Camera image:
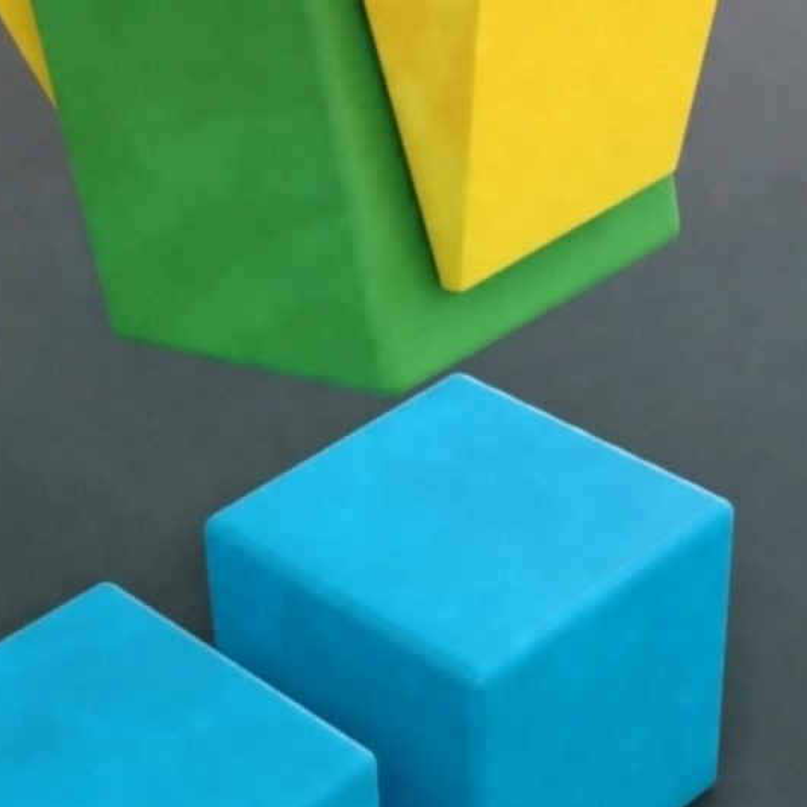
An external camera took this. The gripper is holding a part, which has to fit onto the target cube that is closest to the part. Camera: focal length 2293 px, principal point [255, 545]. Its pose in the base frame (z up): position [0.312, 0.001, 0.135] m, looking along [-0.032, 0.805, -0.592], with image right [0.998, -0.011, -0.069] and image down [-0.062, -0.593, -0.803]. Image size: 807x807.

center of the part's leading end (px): [393, 291]
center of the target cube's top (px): [466, 509]
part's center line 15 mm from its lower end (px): [354, 91]
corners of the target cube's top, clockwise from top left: [194, 518], [457, 363], [742, 500], [476, 685]
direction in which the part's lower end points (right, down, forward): [0.21, 0.88, 0.42]
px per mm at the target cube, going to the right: 12.8
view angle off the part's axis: 70°
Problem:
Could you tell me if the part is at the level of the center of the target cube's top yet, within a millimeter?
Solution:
no
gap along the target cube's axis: 2.11 cm
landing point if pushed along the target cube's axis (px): [402, 527]
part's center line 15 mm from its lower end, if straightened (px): [386, 101]
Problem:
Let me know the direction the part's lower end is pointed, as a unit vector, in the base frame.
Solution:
[0.14, -0.18, -0.97]
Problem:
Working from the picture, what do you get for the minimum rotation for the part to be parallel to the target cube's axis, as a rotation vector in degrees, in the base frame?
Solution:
[11, 8, 0]
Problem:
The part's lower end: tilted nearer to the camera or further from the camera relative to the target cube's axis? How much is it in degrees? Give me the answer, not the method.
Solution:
10° nearer
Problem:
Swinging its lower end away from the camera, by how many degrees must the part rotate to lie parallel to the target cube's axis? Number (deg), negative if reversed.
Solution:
10
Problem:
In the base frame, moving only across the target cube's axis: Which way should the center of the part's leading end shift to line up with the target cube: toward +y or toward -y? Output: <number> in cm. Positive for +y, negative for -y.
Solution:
0.19
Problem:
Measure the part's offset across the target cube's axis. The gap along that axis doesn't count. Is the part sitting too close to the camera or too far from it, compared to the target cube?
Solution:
Too close
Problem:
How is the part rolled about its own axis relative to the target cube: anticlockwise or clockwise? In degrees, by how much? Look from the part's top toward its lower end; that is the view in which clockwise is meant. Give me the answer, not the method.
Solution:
1° anticlockwise
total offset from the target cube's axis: 0.54 cm
